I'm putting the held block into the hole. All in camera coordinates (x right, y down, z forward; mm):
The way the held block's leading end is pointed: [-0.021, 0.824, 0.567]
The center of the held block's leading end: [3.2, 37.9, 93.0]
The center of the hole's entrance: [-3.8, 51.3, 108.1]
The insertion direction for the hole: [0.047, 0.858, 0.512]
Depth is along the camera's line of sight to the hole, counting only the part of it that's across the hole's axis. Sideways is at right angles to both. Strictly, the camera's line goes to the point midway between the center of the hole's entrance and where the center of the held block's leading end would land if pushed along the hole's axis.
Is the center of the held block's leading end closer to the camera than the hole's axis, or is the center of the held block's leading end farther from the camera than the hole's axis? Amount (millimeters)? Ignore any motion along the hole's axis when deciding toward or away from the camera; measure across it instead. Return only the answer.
closer, 6.6 mm
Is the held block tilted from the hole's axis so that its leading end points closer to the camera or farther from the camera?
farther
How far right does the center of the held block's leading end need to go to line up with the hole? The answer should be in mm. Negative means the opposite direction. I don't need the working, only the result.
-7.4
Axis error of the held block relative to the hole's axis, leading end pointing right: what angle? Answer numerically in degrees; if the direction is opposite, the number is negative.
-4
